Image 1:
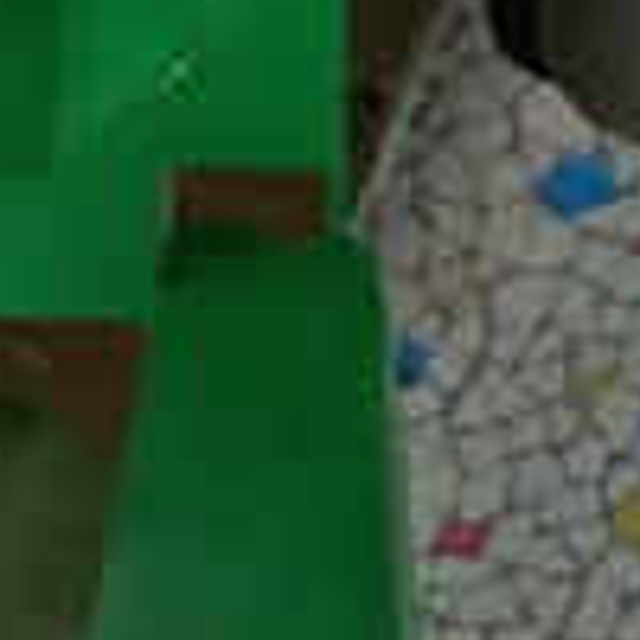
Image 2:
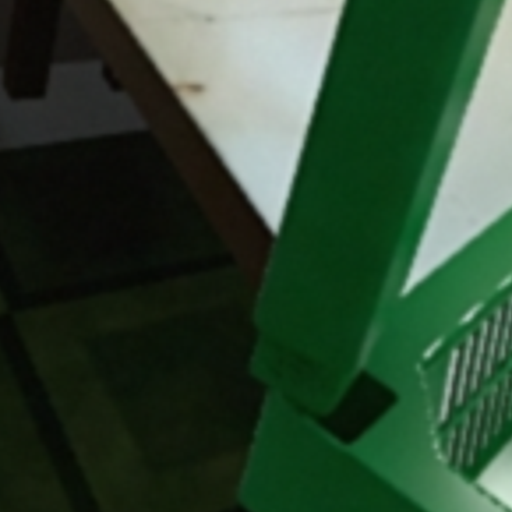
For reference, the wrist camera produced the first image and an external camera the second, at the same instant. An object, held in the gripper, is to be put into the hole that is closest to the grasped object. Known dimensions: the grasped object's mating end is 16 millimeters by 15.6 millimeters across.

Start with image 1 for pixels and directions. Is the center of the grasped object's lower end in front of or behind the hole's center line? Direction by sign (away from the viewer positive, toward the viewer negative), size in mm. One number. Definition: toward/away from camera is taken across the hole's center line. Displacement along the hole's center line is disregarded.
+5.0
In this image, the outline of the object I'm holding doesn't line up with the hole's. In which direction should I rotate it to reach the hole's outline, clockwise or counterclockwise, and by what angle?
Clockwise, 11°.
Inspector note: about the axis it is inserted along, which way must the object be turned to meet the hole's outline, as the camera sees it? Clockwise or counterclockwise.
clockwise
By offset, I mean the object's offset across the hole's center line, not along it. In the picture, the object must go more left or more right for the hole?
More left
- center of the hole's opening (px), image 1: [243, 252]
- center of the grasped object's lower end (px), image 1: [287, 323]
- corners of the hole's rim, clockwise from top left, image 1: [156, 166], [333, 171], [328, 335], [155, 331]
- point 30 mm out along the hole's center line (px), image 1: [232, 371]
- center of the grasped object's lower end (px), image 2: [307, 368]
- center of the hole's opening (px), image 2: [338, 394]
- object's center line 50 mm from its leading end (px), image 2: [384, 125]
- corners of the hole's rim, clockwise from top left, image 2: [274, 390], [330, 345], [401, 398], [347, 448]
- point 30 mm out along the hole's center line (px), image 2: [383, 258]
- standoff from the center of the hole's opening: 4.8 mm
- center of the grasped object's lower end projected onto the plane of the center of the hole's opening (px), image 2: [300, 388]
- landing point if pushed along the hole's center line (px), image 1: [288, 305]
